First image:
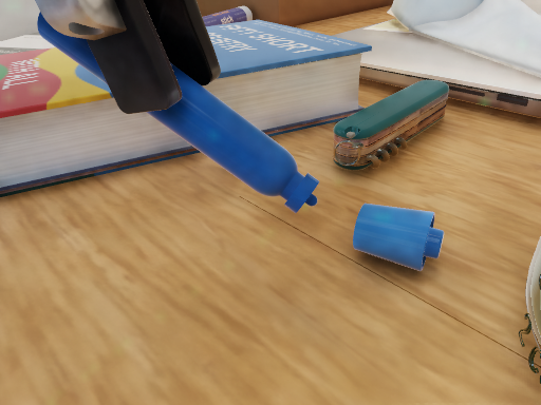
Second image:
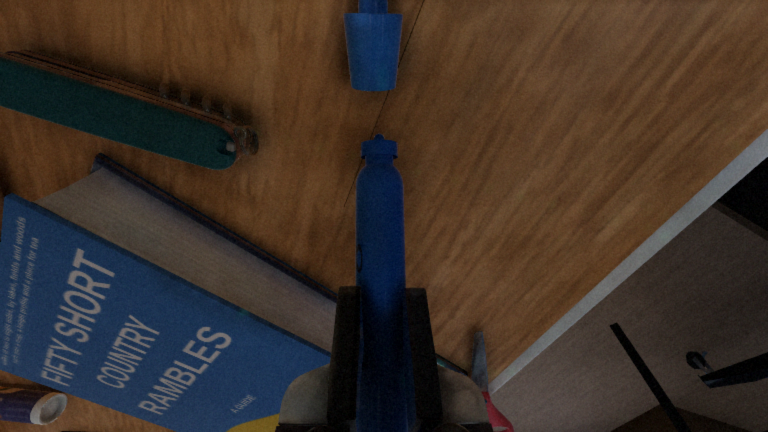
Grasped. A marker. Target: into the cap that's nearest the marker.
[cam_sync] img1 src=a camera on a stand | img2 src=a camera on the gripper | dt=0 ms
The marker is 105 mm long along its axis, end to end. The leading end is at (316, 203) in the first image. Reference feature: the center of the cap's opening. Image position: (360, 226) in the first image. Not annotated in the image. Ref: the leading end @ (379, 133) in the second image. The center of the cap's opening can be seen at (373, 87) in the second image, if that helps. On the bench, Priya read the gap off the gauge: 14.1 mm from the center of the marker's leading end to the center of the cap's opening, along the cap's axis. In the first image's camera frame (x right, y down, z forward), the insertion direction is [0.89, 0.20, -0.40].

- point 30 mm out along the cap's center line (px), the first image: (276, 207)
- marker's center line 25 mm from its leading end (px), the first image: (254, 158)
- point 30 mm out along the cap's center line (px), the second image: (374, 167)
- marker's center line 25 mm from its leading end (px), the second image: (379, 205)
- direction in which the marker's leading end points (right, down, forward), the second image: [-0.01, -1.00, -0.01]
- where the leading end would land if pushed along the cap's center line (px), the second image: (379, 91)
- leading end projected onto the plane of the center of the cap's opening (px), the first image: (359, 213)
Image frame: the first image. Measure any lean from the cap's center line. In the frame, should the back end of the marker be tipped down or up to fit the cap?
down
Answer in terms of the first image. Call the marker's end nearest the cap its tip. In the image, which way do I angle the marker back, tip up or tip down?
Tip up
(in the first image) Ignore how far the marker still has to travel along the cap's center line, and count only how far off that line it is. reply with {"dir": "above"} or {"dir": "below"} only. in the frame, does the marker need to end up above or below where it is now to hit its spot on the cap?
{"dir": "below"}
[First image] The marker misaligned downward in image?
No
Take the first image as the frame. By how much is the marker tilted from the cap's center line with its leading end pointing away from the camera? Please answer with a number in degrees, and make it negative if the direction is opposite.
22
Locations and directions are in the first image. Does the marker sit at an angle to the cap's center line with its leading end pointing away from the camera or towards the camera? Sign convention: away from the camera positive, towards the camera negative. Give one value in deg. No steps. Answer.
22
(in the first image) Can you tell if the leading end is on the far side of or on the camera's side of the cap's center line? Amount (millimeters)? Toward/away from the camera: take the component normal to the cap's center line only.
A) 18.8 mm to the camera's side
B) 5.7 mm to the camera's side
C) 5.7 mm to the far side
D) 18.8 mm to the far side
B
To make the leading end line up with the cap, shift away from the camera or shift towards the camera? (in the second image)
away
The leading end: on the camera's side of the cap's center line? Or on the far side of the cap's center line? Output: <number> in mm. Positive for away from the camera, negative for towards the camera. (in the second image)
-6.7
